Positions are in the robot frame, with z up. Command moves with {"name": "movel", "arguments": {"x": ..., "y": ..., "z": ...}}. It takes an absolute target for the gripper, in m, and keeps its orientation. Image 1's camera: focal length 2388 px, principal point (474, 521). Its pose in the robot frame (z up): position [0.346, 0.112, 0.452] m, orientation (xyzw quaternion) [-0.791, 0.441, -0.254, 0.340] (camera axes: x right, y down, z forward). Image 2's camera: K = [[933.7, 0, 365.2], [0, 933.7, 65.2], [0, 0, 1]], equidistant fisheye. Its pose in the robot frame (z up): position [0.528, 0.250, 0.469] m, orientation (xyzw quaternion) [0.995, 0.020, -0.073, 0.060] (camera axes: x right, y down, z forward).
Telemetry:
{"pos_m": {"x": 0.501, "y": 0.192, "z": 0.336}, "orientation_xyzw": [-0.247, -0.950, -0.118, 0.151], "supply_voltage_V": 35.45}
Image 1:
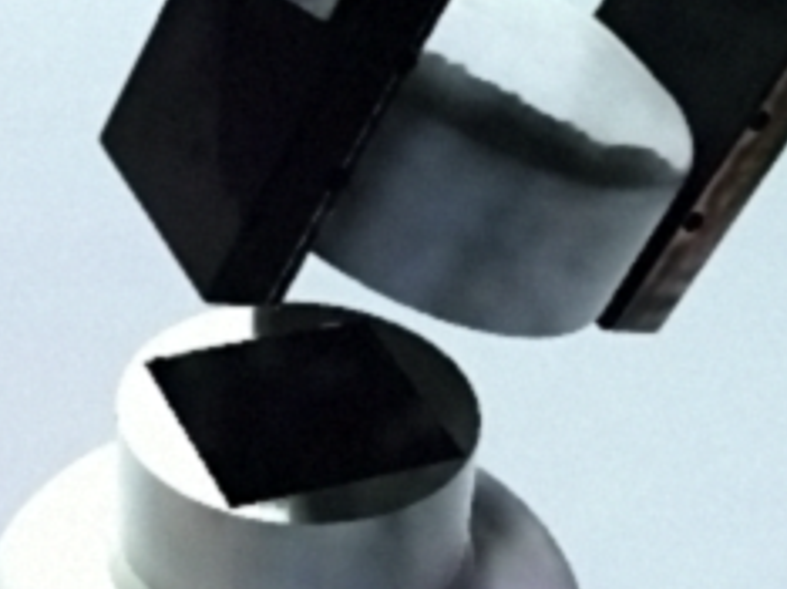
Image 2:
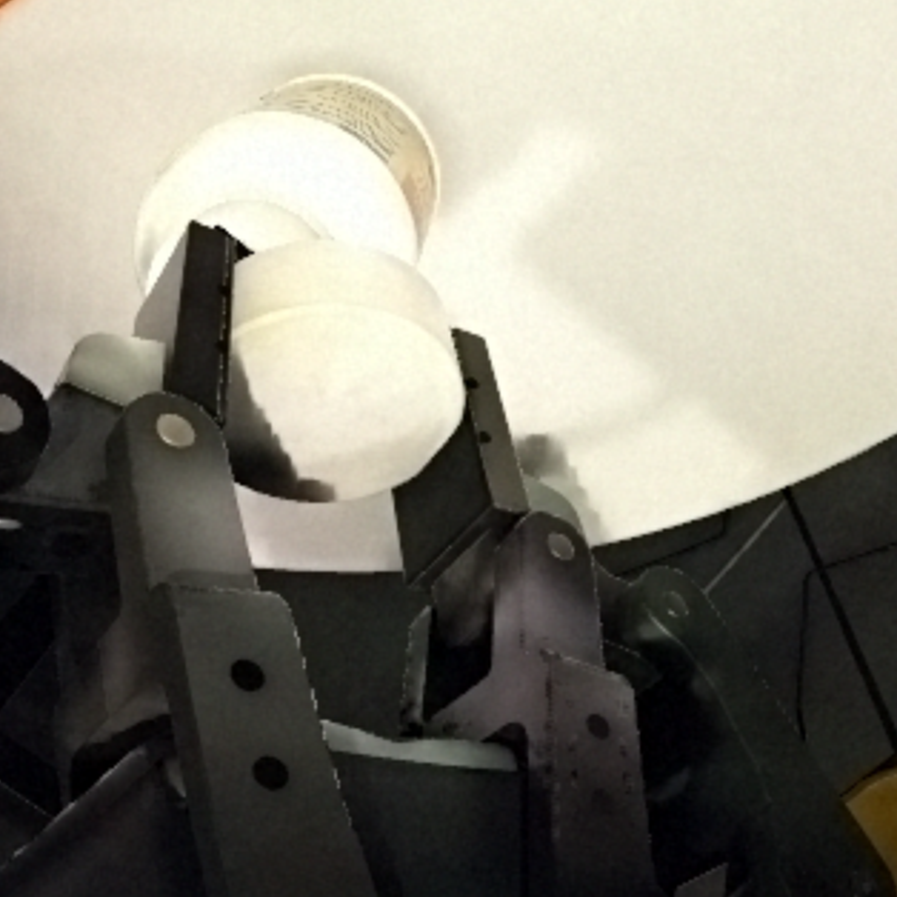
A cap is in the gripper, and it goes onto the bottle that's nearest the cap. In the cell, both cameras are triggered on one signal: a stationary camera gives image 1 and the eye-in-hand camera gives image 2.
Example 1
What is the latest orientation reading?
[-0.247, -0.950, -0.118, 0.151]
